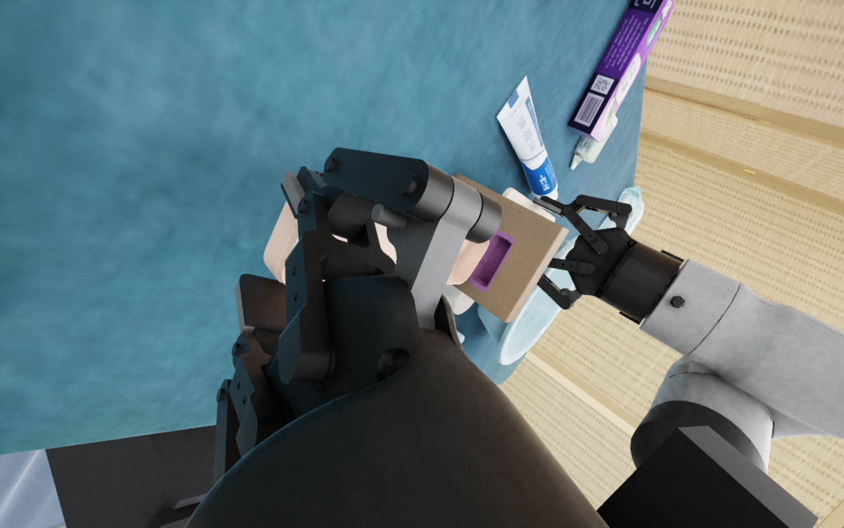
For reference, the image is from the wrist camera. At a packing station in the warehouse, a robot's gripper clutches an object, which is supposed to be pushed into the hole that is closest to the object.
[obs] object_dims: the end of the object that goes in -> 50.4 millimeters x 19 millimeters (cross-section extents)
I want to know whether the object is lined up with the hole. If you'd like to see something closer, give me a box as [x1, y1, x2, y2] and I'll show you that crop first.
[360, 190, 540, 370]
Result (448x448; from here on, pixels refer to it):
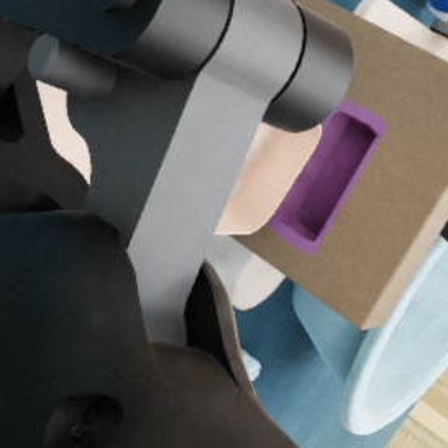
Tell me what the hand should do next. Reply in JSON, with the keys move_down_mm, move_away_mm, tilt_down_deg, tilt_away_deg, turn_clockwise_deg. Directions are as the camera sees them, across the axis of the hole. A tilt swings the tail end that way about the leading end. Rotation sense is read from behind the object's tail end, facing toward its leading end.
{"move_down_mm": 0.4, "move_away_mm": -5.4, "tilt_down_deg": -1, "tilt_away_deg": 0, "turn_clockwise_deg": -4}
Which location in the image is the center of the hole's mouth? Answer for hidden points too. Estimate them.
(325, 176)
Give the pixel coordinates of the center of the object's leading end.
(277, 167)
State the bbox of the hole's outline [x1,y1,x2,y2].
[274, 107, 379, 244]
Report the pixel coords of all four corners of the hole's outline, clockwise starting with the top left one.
(337, 107), (379, 131), (313, 244), (274, 218)
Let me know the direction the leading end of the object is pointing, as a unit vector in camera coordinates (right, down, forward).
[0.55, 0.04, 0.83]
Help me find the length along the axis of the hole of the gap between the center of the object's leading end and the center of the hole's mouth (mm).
32.1 mm
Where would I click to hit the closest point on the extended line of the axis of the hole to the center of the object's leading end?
(290, 170)
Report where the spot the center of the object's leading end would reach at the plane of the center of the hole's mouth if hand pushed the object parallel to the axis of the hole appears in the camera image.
(312, 173)
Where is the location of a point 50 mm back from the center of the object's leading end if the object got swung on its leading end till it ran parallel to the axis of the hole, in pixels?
(210, 155)
